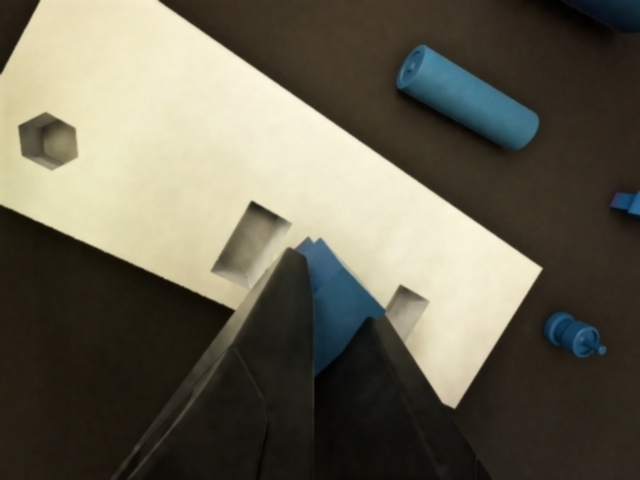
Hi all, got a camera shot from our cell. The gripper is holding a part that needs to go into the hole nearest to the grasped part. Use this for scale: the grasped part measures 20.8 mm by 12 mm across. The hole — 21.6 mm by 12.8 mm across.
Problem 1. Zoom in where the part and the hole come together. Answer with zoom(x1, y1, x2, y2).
zoom(160, 130, 410, 380)
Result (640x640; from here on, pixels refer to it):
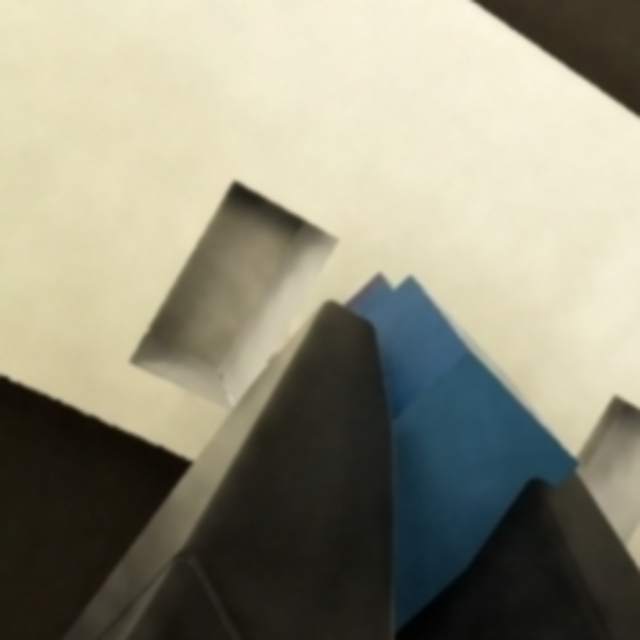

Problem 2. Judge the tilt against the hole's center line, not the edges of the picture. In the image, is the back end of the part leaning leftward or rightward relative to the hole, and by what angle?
Leftward, 4°

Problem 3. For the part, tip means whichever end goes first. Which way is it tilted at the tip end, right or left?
right

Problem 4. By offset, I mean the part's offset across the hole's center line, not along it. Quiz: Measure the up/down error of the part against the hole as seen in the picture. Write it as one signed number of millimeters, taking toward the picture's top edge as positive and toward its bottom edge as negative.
-1.3 mm

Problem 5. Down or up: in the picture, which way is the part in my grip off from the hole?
down

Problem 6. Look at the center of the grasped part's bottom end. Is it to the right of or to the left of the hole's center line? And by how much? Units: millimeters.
right, 6.5 mm

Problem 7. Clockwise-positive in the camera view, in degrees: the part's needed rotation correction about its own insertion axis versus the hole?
-16°

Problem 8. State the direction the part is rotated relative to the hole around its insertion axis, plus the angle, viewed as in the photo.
clockwise, 16°

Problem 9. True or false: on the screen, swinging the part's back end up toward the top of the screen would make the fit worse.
False

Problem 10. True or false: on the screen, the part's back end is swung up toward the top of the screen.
False

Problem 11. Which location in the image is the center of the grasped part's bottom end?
[341, 364]

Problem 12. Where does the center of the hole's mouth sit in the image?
[235, 299]

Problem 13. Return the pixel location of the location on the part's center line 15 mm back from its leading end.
[374, 437]

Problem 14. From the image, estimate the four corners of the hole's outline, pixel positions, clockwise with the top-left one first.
[233, 179], [339, 239], [237, 414], [128, 362]

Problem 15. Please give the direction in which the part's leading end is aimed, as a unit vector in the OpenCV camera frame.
[-0.23, -0.30, 0.93]

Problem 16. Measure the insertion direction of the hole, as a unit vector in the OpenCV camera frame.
[-0.29, -0.23, 0.93]

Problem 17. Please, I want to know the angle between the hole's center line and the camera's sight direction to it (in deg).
16°

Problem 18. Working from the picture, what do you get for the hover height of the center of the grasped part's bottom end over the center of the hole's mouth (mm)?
20.2 mm

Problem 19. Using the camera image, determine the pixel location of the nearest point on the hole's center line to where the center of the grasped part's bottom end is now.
[268, 356]

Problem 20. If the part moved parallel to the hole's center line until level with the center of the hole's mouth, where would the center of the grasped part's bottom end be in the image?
[297, 307]
